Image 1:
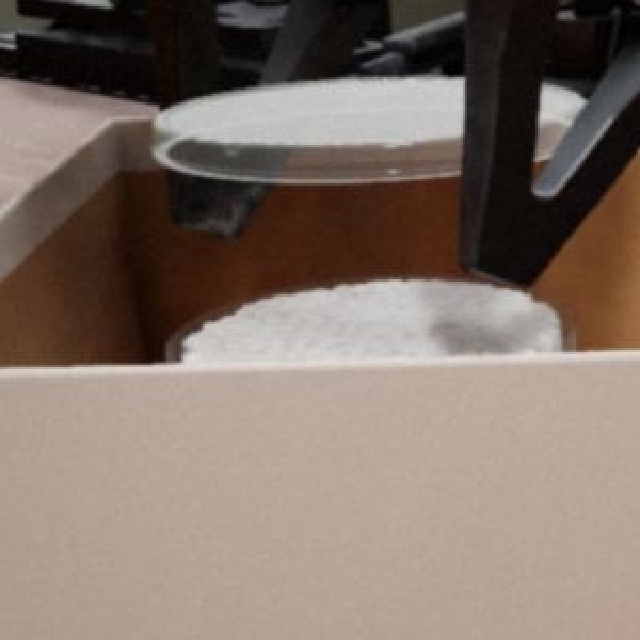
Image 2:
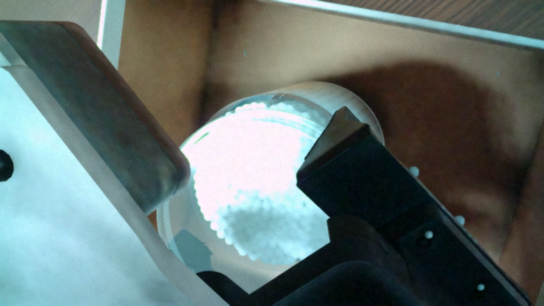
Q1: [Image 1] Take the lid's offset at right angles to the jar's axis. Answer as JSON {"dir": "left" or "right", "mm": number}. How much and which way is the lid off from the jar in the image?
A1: {"dir": "right", "mm": 3}
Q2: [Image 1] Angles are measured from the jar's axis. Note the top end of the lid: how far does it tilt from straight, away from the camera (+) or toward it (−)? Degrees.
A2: 3°
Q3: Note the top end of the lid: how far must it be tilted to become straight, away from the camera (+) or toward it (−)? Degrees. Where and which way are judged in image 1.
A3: -3°
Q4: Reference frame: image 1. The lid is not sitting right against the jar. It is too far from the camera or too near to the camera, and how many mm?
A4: Too far from the camera, by 11 mm.
